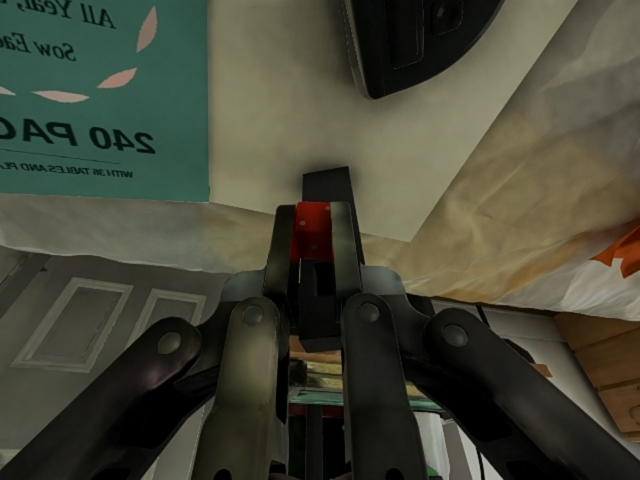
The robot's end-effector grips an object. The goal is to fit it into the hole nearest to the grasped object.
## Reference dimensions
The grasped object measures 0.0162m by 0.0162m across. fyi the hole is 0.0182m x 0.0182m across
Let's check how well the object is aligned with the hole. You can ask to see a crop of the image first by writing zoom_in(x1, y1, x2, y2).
zoom_in(260, 200, 390, 330)
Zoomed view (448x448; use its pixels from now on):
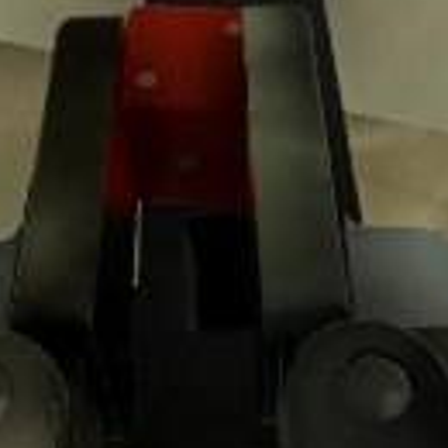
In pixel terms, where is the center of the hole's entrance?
(250, 265)
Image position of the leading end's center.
(198, 154)
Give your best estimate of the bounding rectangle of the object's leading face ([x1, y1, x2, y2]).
[120, 101, 271, 212]
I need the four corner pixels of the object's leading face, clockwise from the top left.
(142, 101), (271, 108), (261, 212), (120, 203)
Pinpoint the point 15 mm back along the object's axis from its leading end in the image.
(192, 61)
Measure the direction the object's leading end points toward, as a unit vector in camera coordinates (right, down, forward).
[0.04, 0.67, 0.74]
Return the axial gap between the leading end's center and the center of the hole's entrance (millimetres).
22.1 mm
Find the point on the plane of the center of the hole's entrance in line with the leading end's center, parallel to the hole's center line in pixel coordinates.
(230, 258)
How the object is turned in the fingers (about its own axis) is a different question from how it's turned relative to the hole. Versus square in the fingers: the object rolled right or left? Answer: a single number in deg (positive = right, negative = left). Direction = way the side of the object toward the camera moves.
-7
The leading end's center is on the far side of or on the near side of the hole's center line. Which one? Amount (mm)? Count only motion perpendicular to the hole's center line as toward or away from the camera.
Far side, 1.9 mm
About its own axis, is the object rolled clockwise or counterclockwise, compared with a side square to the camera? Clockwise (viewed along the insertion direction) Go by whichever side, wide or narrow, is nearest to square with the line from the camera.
Clockwise
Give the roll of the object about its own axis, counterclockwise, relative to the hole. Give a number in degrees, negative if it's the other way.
-8
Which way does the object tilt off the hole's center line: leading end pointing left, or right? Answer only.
Left
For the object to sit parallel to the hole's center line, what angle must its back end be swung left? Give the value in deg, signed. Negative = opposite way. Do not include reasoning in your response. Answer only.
9
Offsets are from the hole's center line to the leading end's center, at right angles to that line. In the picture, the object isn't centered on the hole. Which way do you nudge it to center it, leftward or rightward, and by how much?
Rightward, 2.4 mm
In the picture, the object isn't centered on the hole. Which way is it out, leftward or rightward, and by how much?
Leftward, 2.4 mm
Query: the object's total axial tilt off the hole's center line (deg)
9°
